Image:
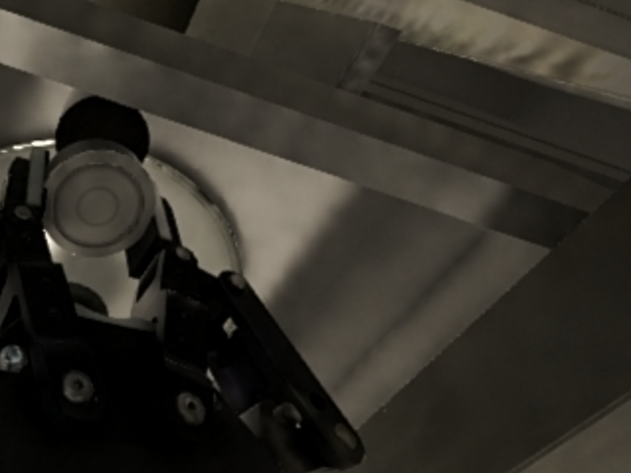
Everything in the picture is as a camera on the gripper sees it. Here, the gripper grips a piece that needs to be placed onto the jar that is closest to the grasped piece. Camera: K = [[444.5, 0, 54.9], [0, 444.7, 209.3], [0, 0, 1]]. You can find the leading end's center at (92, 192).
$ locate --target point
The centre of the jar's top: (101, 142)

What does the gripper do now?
Tilt the piece's rear end 9 deg left and 4 deg away from the camera, pivoting on its leading end. Shift the piece 2.1 mm right and 7.7 mm towards the camera. Then slide it straight on.
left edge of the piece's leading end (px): (37, 192)
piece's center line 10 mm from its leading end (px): (96, 203)
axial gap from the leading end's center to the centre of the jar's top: 32.7 mm
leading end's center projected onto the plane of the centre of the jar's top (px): (95, 158)
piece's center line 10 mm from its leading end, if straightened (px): (91, 205)
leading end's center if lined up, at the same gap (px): (99, 174)
